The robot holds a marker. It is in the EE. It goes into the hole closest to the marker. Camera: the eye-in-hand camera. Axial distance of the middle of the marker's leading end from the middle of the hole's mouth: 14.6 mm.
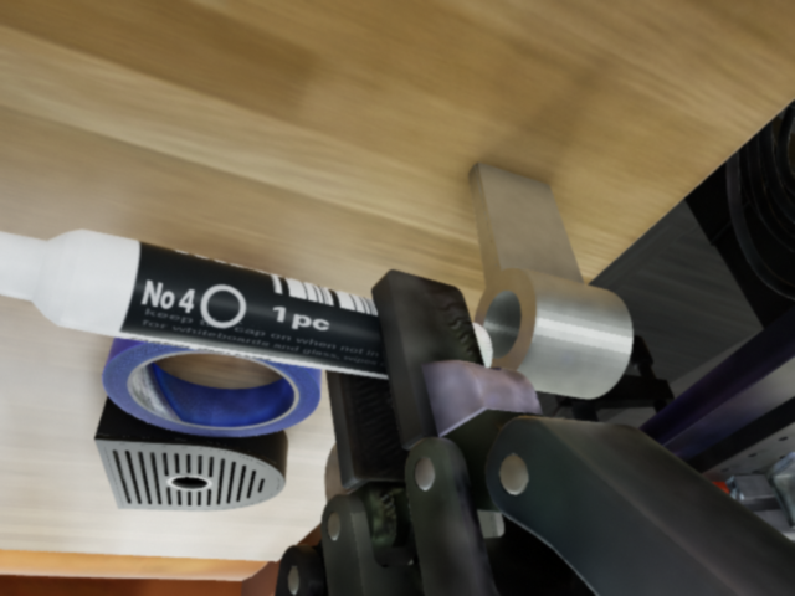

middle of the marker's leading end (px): [467, 357]
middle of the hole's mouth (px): [501, 324]
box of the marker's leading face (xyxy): [444, 322, 493, 392]
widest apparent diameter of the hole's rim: 69 px
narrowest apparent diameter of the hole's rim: 36 px
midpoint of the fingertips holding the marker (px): [388, 313]
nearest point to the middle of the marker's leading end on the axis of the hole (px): [456, 314]
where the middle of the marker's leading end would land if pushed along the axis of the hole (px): [515, 366]
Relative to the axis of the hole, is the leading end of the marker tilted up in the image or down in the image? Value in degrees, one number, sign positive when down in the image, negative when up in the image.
1
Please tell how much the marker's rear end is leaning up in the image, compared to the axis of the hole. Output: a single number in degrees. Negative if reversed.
1
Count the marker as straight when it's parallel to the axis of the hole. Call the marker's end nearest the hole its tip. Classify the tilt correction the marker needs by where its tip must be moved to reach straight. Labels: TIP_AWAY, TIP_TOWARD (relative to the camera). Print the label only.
TIP_TOWARD
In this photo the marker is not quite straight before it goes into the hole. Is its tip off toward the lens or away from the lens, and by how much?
Away from the lens, 15°
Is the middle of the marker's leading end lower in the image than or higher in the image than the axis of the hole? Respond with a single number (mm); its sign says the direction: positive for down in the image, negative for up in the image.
10.6
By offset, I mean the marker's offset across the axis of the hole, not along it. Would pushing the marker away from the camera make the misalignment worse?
No
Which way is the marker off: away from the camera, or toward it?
toward
